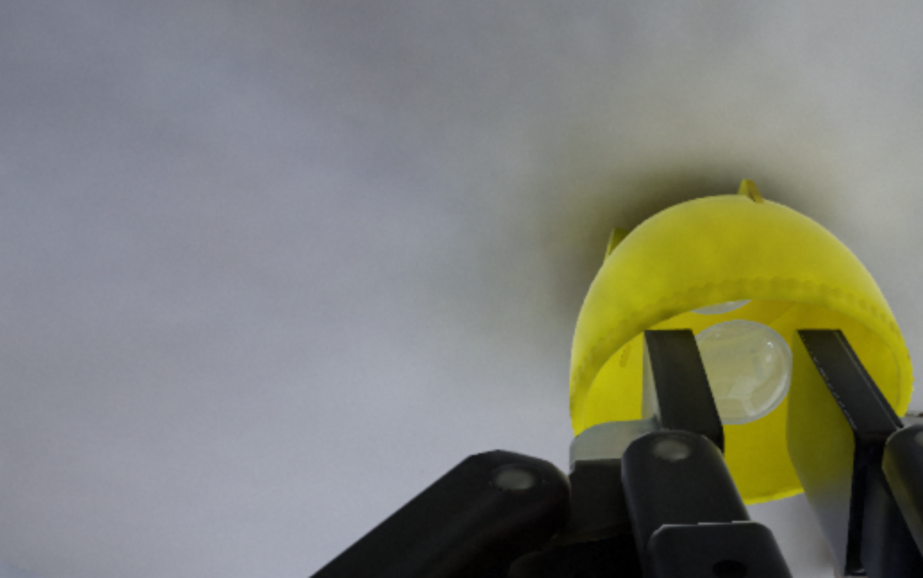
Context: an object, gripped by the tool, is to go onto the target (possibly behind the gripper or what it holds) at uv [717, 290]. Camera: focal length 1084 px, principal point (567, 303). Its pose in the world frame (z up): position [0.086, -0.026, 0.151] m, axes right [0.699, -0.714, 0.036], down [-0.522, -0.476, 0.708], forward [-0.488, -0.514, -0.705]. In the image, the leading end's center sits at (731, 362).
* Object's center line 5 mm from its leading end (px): (736, 383)
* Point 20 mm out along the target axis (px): (733, 373)
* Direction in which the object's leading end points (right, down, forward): [-0.03, -0.61, 0.79]
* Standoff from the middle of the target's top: 25.5 mm
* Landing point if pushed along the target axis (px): (711, 255)
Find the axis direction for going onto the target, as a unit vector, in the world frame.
[0.00, 0.00, -1.00]
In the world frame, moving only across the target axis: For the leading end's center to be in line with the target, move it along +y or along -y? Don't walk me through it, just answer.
-y
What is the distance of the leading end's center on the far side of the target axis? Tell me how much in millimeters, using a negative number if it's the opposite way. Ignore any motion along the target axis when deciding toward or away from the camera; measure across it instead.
-9.0
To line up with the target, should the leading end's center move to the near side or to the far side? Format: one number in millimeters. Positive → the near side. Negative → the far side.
-9.0
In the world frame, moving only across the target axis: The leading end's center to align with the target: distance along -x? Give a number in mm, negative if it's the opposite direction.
4.9
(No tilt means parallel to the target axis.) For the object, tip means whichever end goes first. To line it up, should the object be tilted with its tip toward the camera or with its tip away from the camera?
Tilt it 8° with its tip toward the camera.
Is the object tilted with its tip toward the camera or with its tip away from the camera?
It's tilted 8° with its tip away from the camera.
